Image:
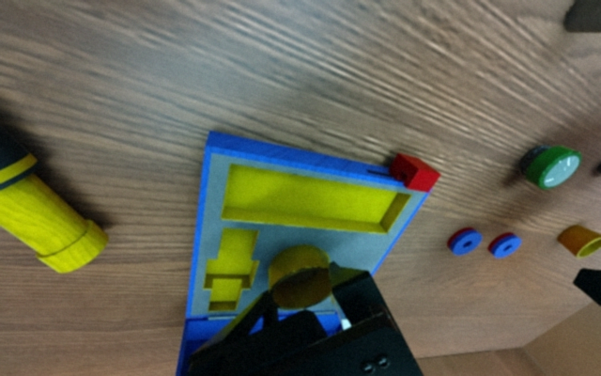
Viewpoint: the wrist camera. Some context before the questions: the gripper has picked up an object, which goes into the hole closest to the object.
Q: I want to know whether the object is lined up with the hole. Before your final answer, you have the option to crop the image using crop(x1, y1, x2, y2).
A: crop(240, 190, 360, 310)
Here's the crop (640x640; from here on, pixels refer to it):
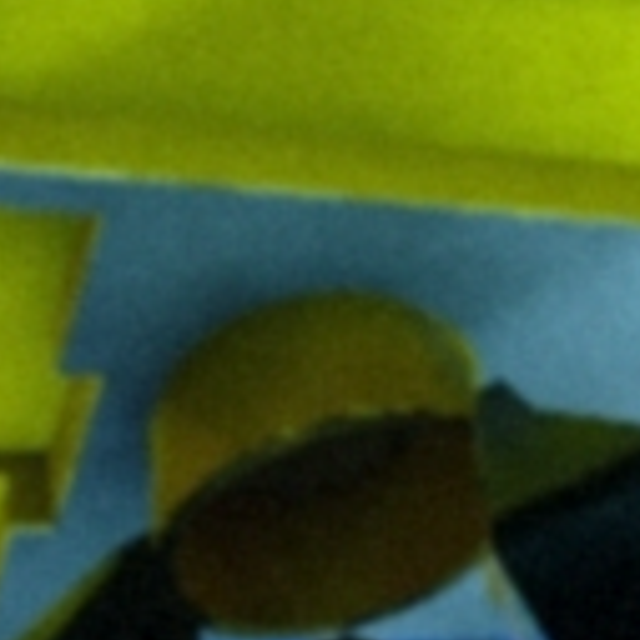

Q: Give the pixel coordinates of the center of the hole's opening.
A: x=319, y=420

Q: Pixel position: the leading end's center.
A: x=306, y=392

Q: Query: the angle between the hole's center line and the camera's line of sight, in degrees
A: 54°

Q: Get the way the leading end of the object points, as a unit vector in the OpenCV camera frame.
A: [-0.22, -0.56, 0.80]

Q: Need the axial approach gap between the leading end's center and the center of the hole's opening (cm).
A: 0.31 cm

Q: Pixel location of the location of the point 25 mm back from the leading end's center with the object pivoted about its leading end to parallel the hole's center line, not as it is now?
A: x=340, y=526

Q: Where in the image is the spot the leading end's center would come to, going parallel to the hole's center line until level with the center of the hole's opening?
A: x=302, y=377

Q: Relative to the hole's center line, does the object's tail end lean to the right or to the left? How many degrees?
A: right, 1°

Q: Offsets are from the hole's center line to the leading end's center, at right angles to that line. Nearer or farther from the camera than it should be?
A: nearer

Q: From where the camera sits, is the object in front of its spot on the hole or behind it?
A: in front

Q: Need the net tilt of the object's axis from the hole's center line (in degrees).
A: 1°
